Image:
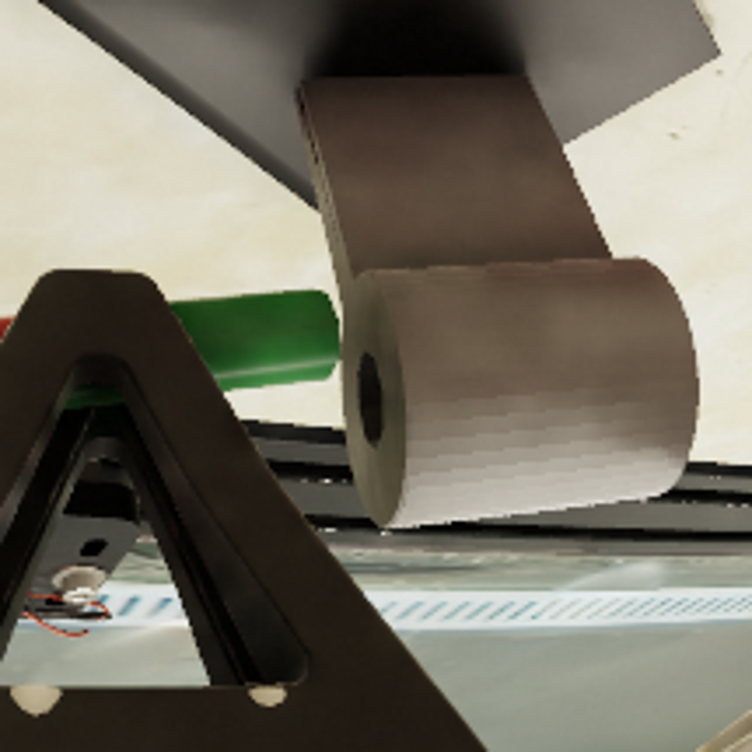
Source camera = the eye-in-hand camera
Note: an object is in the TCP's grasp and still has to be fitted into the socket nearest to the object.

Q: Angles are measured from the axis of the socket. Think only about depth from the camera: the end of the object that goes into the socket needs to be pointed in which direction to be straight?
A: Toward the camera
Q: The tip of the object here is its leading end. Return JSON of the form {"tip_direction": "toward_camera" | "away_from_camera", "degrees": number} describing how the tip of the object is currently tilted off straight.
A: {"tip_direction": "away_from_camera", "degrees": 8}
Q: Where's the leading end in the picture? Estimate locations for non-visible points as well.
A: (325, 333)
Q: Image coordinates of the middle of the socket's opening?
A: (370, 400)
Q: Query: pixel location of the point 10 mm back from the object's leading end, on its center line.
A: (256, 340)
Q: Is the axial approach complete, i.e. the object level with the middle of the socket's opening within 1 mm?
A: No
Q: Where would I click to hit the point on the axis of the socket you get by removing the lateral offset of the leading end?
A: (330, 403)
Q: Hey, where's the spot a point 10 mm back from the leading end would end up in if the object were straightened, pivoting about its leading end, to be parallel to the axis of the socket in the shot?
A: (253, 338)
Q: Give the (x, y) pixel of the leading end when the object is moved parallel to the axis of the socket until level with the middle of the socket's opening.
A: (364, 330)
